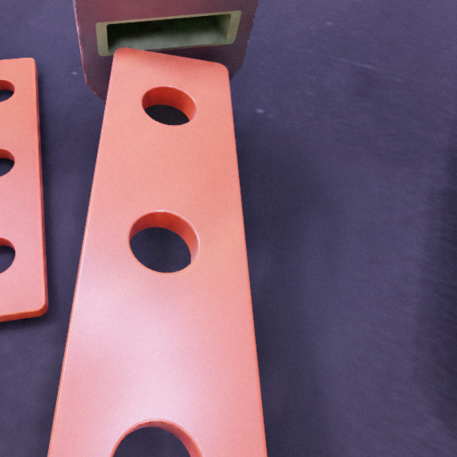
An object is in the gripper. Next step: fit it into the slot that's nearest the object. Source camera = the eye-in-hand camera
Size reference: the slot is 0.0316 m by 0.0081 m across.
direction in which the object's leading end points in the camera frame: [0.05, -0.84, 0.54]
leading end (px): (170, 64)
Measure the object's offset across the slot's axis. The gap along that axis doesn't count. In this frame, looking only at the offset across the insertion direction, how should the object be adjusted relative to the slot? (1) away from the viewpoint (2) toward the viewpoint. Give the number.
2
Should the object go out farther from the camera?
No
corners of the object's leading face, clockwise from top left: (117, 45), (226, 63), (219, 81), (115, 64)
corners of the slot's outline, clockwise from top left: (106, 24), (231, 13), (225, 42), (108, 53)
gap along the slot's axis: 6 mm
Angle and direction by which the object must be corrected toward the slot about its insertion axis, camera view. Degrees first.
7.0° counterclockwise
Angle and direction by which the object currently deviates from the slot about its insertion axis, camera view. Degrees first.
7.0° clockwise
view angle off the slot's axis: 36.7 degrees
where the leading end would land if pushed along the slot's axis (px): (165, 50)
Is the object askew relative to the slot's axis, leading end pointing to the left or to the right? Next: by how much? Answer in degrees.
12.1 degrees right
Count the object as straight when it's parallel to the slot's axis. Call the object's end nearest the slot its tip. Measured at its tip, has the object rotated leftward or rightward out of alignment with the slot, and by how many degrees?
Rightward, 12.1°
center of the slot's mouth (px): (169, 33)
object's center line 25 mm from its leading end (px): (167, 133)
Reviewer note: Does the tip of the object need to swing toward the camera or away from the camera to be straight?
The tip needs to swing 6.4° toward the camera.
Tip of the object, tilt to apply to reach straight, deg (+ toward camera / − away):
6.4°
